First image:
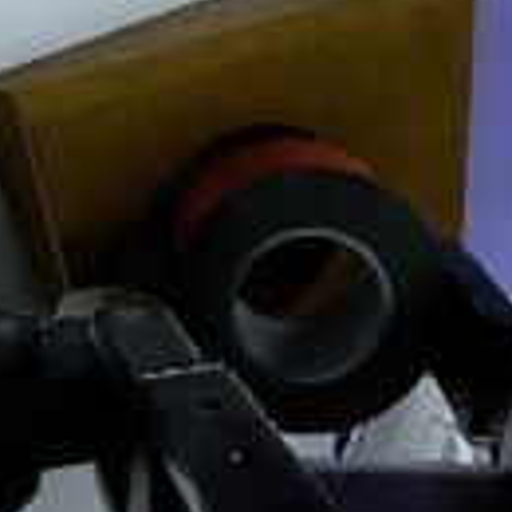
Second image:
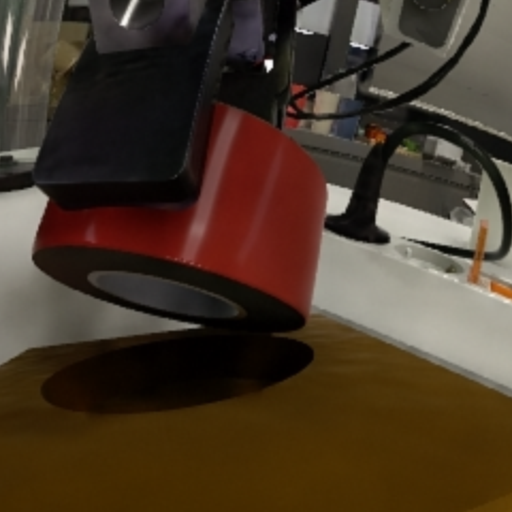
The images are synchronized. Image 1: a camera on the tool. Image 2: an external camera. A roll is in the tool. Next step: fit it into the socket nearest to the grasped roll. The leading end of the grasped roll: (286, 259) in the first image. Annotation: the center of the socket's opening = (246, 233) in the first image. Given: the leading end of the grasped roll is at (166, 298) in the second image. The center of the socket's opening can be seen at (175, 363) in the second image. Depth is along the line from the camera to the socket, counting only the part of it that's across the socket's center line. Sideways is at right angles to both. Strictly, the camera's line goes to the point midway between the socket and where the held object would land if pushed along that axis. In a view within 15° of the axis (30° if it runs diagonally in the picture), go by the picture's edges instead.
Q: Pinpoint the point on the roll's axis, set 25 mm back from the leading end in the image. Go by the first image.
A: (308, 304)

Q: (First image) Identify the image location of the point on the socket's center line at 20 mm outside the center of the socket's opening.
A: (289, 283)

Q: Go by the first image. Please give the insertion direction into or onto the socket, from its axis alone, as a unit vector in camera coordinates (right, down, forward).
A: [-0.35, -0.44, 0.83]

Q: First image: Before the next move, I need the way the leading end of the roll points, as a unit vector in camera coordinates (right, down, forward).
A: [0.00, -0.20, 0.98]

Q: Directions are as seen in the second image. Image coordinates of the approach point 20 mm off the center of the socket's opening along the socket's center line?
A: (163, 259)

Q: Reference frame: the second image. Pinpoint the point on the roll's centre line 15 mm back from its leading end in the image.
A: (186, 223)

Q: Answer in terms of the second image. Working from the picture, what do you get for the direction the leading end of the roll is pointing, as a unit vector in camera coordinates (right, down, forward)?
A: [-0.18, 0.97, -0.19]

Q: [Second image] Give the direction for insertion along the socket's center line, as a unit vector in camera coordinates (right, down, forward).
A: [0.08, 0.98, 0.17]

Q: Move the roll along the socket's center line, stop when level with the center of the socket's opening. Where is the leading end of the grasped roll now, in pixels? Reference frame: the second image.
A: (175, 367)

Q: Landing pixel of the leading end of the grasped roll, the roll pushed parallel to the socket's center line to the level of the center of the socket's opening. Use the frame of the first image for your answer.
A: (259, 228)

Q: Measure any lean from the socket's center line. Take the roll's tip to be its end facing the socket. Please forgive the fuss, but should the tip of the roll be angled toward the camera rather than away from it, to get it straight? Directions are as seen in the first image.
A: Yes

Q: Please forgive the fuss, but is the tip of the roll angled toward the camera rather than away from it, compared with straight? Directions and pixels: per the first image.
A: No

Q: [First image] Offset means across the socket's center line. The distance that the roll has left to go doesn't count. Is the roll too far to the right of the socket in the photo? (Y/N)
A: Y

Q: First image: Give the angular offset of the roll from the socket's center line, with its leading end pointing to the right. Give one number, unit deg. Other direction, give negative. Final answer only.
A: 6

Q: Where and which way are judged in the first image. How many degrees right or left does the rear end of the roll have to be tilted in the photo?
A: 6° right.
